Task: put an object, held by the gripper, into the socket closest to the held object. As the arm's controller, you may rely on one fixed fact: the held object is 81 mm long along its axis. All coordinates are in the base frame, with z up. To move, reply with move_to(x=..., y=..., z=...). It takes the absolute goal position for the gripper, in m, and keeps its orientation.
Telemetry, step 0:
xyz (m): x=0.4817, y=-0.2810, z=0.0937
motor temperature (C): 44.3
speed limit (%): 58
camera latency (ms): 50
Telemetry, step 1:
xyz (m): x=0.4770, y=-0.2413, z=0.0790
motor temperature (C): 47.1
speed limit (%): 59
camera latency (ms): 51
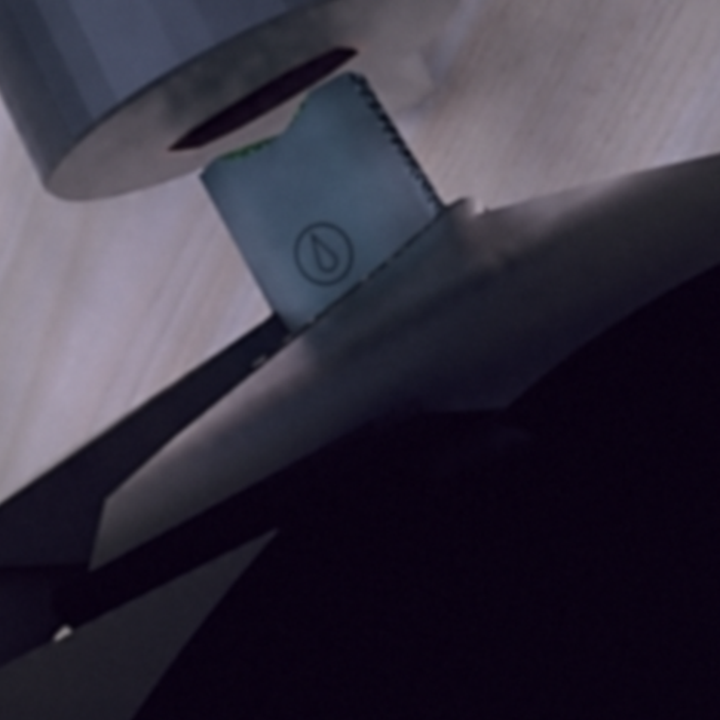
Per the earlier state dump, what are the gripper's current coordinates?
x=0.4770, y=-0.2413, z=0.0790
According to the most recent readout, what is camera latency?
51 ms
